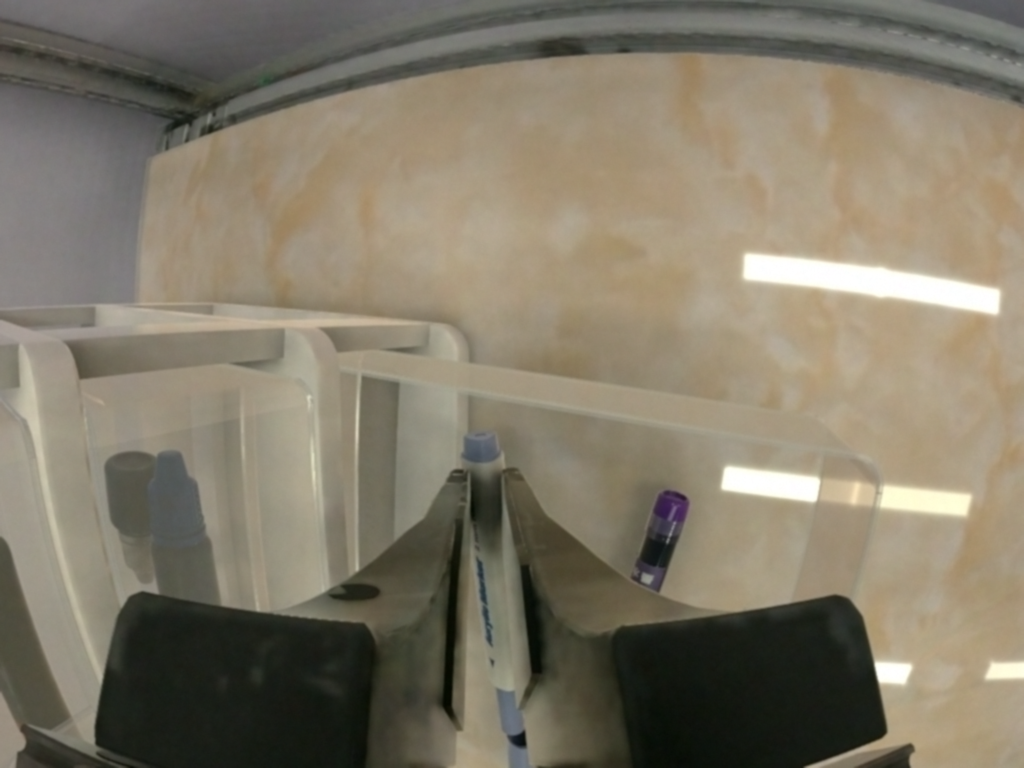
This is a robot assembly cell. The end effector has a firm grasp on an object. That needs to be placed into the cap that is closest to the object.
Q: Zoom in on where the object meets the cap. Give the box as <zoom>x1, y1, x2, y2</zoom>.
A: <zoom>460, 638, 590, 768</zoom>
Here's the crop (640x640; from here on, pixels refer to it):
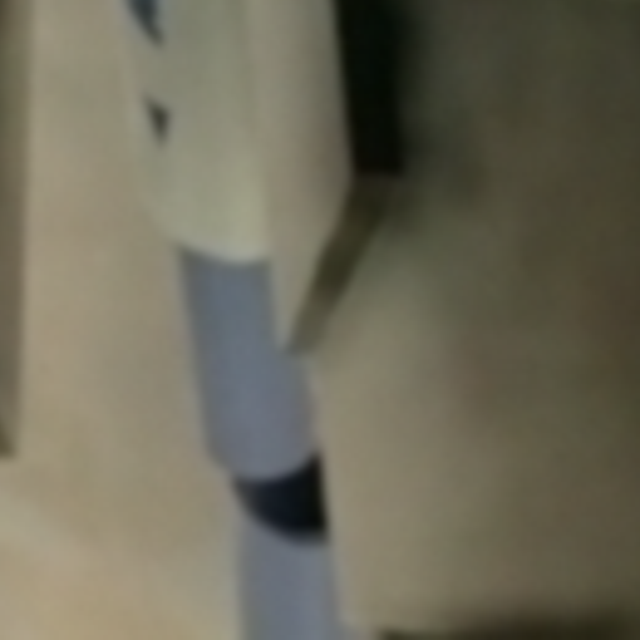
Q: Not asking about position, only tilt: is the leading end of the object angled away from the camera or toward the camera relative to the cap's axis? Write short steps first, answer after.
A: If it were straight, the object would be seen about 45° from end-on
It's seen about 40° from end-on
Its back end leans 45 - 40 = 5° toward the camera, so its leading end points away from the camera
So: Away
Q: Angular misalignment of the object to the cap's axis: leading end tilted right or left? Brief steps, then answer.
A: Leading end at (261, 436)
30 mm back along its center line: (229, 182)
If it were straight, that would be at (251, 157)
The difference has a component of 22.0 px left
At about 13.84 px/mm, that's 22.0 / 13.84 = 1.6 mm
Its back end leans asin(1.6 / 30) = 3° that way, so its leading end points right
So: Right
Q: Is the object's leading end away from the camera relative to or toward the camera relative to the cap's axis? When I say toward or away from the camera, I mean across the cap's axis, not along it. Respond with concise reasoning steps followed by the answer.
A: Leading end at (261, 436), cap at (308, 491)
Gap along the axis ≈ 9.7 mm
Pushed straight in, it lands at (263, 516)
Its miss has a component of 23.7 px toward the camera
Scale that way ≈ 8.22 px/mm
Offset = 23.7 / 8.22 = 2.9 mm
So: Toward
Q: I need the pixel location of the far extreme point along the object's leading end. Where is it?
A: (260, 395)
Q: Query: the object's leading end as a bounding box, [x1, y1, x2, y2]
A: [203, 396, 318, 478]
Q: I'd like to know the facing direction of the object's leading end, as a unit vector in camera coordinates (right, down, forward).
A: [0.08, 0.98, 0.20]
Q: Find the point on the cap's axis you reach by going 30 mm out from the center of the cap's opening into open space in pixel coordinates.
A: (303, 229)
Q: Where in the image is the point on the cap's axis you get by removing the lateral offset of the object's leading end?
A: (307, 411)
